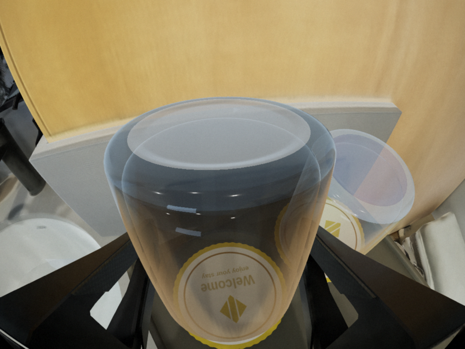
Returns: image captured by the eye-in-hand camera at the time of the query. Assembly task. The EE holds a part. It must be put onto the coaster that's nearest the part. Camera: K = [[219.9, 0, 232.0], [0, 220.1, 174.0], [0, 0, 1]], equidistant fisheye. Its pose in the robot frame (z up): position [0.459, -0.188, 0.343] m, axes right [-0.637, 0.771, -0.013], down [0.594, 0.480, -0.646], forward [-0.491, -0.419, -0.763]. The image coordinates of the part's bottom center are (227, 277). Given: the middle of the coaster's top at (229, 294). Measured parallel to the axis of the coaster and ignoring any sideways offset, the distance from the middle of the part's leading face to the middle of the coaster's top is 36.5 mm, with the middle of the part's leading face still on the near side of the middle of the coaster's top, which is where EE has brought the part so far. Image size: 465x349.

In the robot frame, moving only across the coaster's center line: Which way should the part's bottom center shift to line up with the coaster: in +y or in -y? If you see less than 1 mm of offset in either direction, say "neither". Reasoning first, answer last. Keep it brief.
Move right ≈ 0.5 mm, along [-0.64, 0.77, 0.00]
Move down in the image ≈ 3.2 mm, along [0.77, 0.64, 0.00]
y: 0.5 × 0.77 + 3.2 × 0.64 = 2.4 mm
Final answer: +y

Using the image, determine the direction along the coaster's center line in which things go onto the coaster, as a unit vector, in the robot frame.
[0.00, 0.00, -1.00]

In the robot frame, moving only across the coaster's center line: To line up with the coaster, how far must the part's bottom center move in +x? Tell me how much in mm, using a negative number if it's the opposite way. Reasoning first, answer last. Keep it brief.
Move right ≈ 0.5 mm, along [-0.64, 0.77, 0.00]
Move down in the image ≈ 3.2 mm, along [0.77, 0.64, 0.00]
x: 0.5 × -0.64 + 3.2 × 0.77 = 2.1 mm
Final answer: +2.1

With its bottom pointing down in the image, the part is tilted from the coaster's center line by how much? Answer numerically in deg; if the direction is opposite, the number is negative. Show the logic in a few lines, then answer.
Bottom at (227, 277)
50 mm back along its center line: (222, 211)
If it were straight, that would be at (221, 243)
The difference has a component of 34.4 px up in the image
At about 2.52 px/mm, that's 34.4 / 2.52 = 13.7 mm
Its rear end leans asin(13.7 / 50) = 16° that way, so its bottom points down in the image
Final answer: +16

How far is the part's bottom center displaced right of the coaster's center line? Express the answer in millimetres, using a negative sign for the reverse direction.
-0.5

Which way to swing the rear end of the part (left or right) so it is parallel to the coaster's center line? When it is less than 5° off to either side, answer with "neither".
neither

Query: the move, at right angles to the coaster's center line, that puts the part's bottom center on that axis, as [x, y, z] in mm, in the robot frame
[2.1, 2.4, 0.0]

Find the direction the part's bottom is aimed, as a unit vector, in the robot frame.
[0.21, 0.18, -0.96]

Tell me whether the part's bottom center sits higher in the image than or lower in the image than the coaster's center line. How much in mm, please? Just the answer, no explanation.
higher, 3.2 mm

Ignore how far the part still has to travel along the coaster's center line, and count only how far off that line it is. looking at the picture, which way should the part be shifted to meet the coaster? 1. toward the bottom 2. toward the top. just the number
1
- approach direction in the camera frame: [0.01, 0.65, 0.76]
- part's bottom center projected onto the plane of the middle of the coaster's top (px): (229, 289)
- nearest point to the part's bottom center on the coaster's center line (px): (228, 283)
